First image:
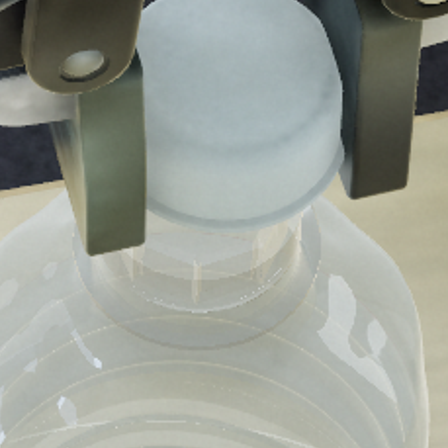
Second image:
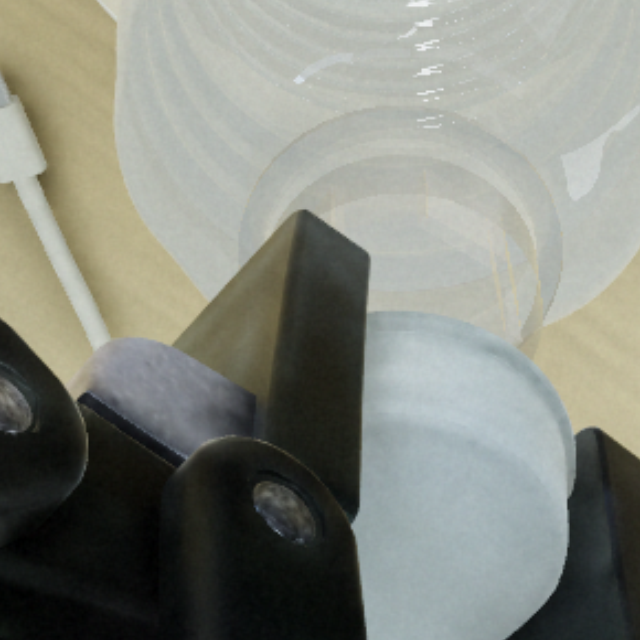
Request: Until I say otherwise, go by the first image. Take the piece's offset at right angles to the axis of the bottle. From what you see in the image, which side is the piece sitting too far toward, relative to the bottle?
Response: The right

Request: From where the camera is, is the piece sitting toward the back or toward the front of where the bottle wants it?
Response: front

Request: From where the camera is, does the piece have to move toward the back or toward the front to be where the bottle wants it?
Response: back

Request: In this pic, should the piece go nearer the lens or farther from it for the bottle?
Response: Farther

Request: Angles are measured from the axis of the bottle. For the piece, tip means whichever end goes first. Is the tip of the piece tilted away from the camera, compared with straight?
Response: Yes

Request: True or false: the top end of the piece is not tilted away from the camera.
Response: True
